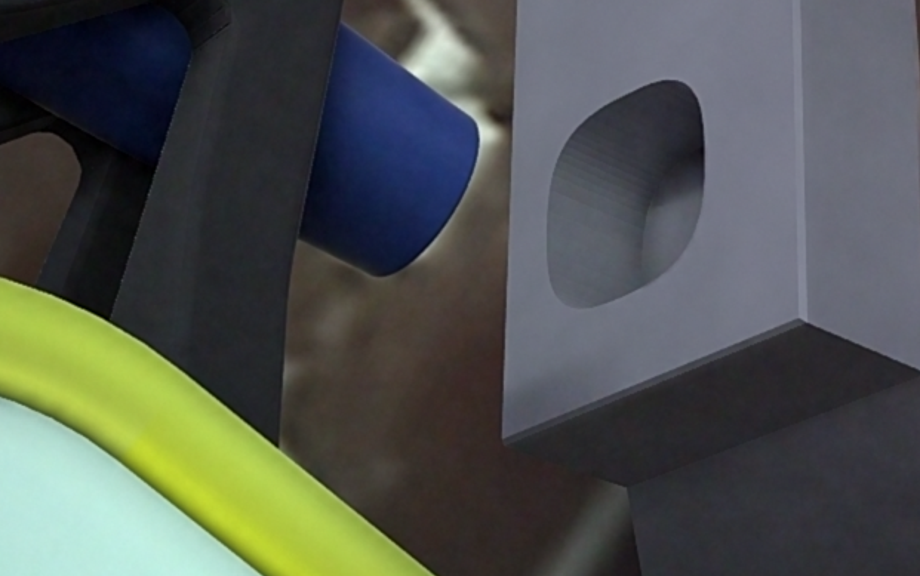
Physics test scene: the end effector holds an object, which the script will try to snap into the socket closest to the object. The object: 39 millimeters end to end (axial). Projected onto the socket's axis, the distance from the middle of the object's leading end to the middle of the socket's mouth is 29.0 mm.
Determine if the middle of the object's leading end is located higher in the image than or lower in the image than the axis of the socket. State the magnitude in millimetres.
7.3 mm lower
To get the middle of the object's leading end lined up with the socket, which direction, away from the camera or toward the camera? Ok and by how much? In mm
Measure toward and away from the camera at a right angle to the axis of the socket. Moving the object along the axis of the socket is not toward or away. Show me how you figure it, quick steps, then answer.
Leading end at (423, 196), socket at (624, 193)
Gap along the axis ≈ 29.0 mm
Pushed straight in, it lands at (665, 296)
Its miss has a component of 79.4 px toward the camera
Scale that way ≈ 6.71 px/mm
Offset = 79.4 / 6.71 = 11.8 mm
=> 11.8 mm away
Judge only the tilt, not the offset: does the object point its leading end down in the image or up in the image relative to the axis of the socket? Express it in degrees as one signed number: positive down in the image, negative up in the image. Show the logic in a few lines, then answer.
Leading end at (423, 196)
20 mm back along its center line: (227, 79)
If it were straight, that would be at (231, 118)
The difference has a component of 33.6 px up in the image
At about 12.4 px/mm, that's 33.6 / 12.4 = 2.7 mm
Its rear end leans asin(2.7 / 20) = 8° that way, so its leading end points down in the image
=> 8
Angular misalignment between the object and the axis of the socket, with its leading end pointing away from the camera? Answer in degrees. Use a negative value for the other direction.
-12
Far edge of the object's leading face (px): (389, 184)
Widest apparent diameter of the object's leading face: 189 px
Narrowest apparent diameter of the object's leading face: 71 px
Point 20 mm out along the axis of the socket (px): (464, 123)
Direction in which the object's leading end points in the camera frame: [0.71, 0.51, 0.48]
